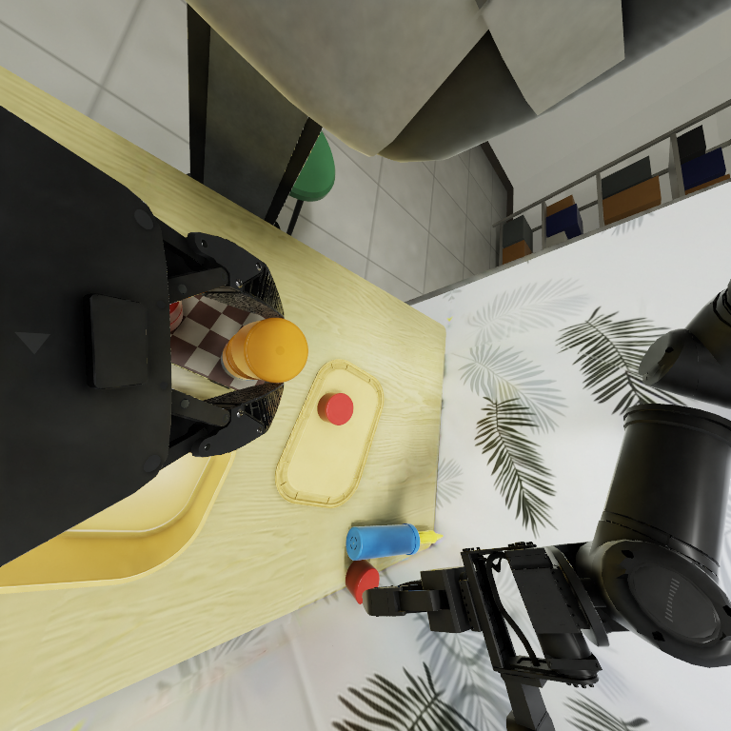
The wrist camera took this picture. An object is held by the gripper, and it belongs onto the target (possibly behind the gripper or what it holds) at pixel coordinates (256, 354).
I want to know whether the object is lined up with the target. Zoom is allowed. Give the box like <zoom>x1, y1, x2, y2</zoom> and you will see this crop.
<zoom>190, 290, 310, 410</zoom>
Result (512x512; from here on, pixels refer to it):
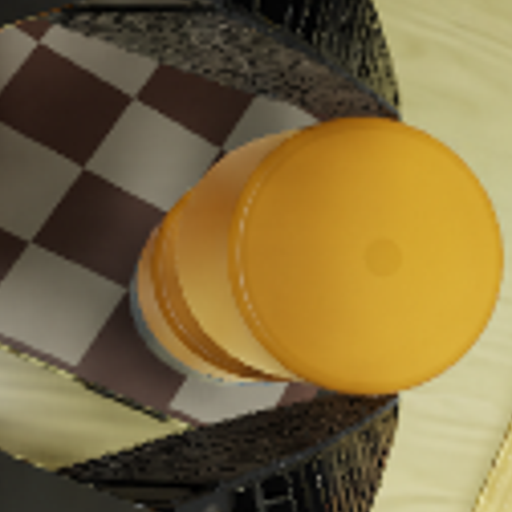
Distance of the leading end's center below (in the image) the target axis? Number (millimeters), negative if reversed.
-0.4
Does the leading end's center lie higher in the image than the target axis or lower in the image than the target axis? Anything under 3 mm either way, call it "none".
none
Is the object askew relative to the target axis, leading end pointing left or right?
left
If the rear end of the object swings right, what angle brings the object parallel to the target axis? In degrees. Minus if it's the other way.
-7
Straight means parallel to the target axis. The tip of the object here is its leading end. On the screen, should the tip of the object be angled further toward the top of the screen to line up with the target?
No
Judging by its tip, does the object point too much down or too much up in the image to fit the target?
up
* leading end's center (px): (312, 256)
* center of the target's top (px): (281, 272)
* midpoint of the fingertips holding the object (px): (388, 258)
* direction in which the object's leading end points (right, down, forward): [-0.70, -0.06, 0.71]
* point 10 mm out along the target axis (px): (291, 267)
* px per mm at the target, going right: 4.4
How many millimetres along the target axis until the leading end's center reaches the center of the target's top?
Unclear from nearly end-on: roughly 7 to 34 mm. A look from the side would help.
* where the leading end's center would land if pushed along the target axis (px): (281, 270)
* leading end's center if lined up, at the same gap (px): (311, 258)
